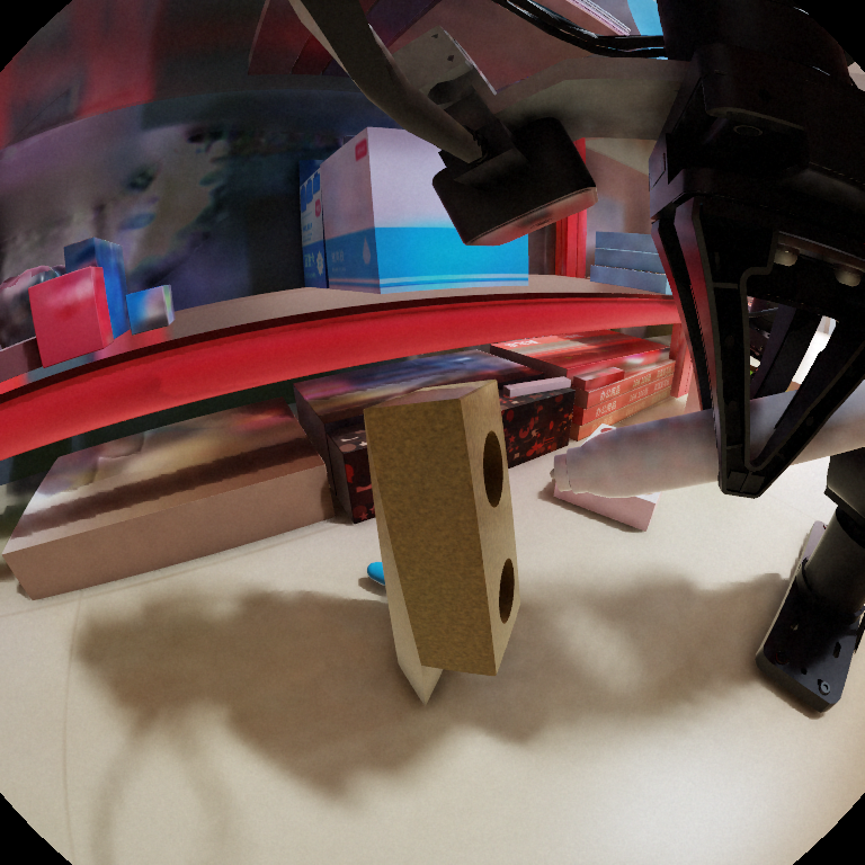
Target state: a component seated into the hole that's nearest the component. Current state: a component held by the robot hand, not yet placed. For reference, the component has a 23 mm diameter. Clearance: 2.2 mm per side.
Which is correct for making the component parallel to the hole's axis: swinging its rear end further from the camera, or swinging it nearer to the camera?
further
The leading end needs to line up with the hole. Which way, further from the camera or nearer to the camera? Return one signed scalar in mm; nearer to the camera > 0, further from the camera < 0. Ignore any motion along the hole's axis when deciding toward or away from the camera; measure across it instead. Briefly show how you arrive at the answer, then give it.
Leading end at (550, 474), hole at (494, 469)
Gap along the axis ≈ 19.8 mm
Pushed straight in, it lands at (495, 477)
Its miss has a component of 0.7 px further from the camera
Scale that way ≈ 0.71 px/mm
Offset = 0.7 / 0.71 = 1.0 mm
Answer: +1.0
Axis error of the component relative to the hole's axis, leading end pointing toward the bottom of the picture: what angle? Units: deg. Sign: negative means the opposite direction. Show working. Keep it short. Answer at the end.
Leading end at (550, 474)
50 mm back along its center line: (693, 449)
If it were straight, that would be at (691, 465)
The difference has a component of 15.7 px toward the top of the picture
At about 3.07 px/mm, that's 15.7 / 3.07 = 5.1 mm
Its rear end leans asin(5.1 / 50) = 6° that way, so its leading end points toward the bottom of the picture
Answer: +6
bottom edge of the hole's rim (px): (495, 507)
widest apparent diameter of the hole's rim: 77 px
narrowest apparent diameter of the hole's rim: 20 px
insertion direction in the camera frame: [-0.91, 0.07, 0.40]
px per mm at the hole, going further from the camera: 0.7
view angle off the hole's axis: 75 deg
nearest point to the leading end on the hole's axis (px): (549, 466)
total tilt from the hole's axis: 10 deg
